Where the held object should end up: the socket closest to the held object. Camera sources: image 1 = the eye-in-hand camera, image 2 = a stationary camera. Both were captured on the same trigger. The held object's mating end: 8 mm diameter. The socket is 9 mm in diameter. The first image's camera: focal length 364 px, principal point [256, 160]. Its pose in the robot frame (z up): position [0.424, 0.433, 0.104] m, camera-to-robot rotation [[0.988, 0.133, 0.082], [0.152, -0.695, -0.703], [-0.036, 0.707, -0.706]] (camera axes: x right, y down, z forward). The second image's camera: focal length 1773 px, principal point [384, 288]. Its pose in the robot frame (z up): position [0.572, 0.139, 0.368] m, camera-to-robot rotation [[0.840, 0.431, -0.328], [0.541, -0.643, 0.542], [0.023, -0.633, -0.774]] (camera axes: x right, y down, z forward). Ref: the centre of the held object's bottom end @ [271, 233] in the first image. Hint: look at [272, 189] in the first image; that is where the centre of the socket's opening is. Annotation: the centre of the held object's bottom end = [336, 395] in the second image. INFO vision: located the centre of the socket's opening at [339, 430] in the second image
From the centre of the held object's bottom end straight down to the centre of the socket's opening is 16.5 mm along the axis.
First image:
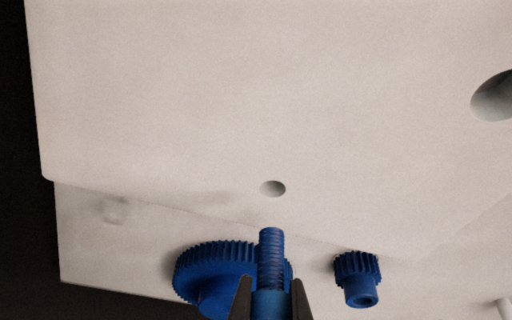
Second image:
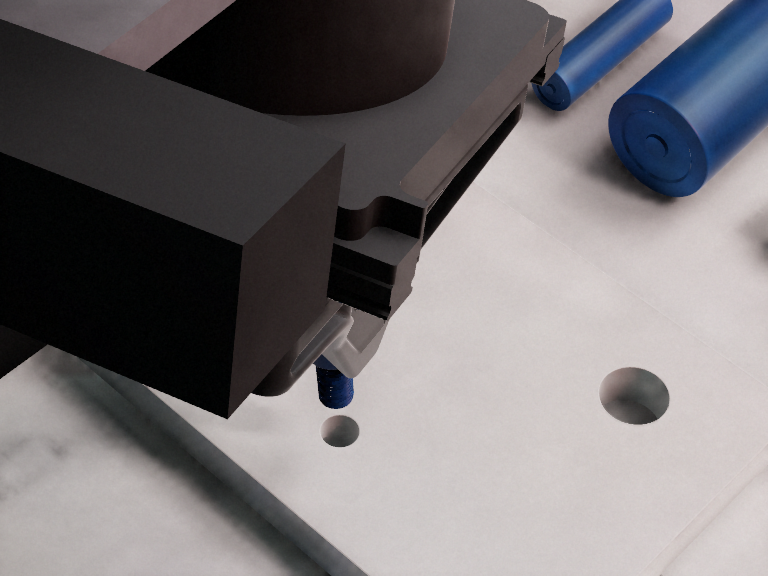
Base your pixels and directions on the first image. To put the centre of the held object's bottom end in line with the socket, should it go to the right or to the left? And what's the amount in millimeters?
right, 0.1 mm
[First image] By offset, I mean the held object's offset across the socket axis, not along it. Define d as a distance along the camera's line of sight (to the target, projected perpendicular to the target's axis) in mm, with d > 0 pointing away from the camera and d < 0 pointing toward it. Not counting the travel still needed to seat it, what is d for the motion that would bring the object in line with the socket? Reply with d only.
-1.8
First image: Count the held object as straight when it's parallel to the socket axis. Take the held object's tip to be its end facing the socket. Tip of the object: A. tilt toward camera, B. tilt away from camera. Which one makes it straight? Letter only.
B
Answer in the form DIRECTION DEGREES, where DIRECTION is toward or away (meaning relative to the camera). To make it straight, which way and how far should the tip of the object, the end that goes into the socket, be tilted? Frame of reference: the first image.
away 4.3
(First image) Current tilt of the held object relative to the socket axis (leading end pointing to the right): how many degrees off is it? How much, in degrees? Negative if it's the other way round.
1.1
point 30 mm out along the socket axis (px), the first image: [271, 270]
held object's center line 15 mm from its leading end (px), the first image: [270, 279]
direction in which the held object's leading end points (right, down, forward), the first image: [0.05, -0.76, 0.65]
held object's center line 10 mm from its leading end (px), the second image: [334, 371]
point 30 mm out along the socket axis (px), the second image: [340, 354]
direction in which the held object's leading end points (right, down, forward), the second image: [0.02, 0.58, 0.81]
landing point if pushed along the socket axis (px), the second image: [336, 436]
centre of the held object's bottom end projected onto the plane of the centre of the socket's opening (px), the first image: [272, 193]
